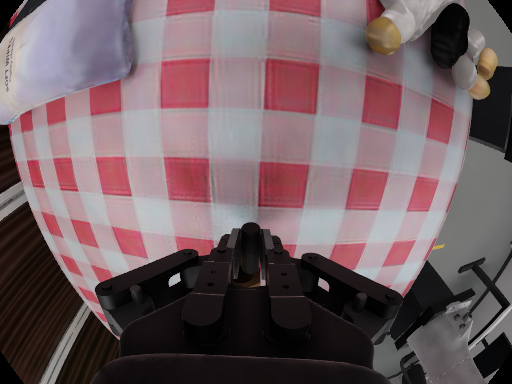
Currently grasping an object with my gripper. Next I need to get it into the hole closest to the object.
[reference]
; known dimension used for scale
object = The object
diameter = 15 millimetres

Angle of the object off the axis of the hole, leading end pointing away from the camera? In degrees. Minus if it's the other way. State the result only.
+5
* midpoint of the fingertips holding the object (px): (250, 244)
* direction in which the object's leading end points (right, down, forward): [-0.02, 0.87, 0.50]
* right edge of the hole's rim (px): (253, 273)
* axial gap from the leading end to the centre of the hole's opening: 5 mm
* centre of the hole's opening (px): (241, 274)
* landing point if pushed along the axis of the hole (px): (250, 271)
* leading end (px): (250, 266)
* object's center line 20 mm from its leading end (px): (250, 250)
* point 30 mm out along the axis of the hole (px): (240, 246)
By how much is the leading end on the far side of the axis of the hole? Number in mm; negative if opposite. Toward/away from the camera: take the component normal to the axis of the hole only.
+3
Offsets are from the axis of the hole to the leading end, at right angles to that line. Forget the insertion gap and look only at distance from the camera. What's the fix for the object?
Move it toward the camera.
